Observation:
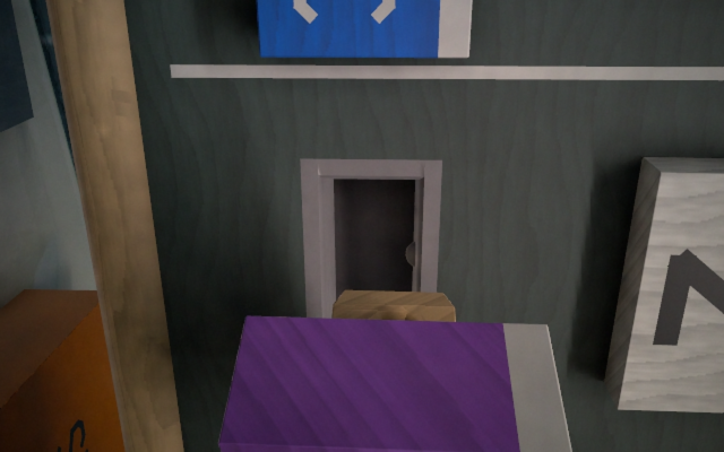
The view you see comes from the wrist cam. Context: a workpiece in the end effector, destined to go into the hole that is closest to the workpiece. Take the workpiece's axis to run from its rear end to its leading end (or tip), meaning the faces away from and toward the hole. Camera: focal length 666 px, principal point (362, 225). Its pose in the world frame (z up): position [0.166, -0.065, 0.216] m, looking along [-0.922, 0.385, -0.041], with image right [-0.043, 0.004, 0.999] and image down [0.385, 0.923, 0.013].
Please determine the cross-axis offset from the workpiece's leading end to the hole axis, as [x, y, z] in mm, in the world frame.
[0.0, -2.5, -4.7]
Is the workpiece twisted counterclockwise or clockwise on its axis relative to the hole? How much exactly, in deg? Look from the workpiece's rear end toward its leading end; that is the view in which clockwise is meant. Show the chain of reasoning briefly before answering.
Across its leading end, its midline runs from (344, 359) to (438, 362)
Matched to the hole, that would run from (344, 359) to (438, 362)
So it's rolled about 0°
Final answer: 0 deg
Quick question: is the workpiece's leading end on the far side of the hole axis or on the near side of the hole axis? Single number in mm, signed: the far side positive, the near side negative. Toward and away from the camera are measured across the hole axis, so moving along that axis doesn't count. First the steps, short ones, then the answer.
Leading end at (391, 360), hole at (370, 272)
Gap along the axis ≈ 28.7 mm
Pushed straight in, it lands at (392, 283)
Its miss has a component of 10.0 px to the far side
Scale that way ≈ 4.21 px/mm
Offset = 10.0 / 4.21 = 2.4 mm
Final answer: 2.4
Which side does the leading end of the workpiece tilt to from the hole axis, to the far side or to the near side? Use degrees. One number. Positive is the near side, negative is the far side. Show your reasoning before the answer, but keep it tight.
If it were straight, the workpiece would be seen about 34° from end-on
It's seen about 55° from end-on
Its rear end leans 55 - 34 = 21° to the far side, so its leading end points to the near side
Final answer: 21
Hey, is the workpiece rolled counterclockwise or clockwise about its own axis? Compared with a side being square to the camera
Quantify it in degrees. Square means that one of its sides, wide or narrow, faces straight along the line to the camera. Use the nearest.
1 deg clockwise
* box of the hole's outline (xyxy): [320, 177, 422, 358]
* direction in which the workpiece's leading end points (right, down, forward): [0.05, -0.69, 0.72]
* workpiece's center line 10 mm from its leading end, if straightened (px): (391, 396)
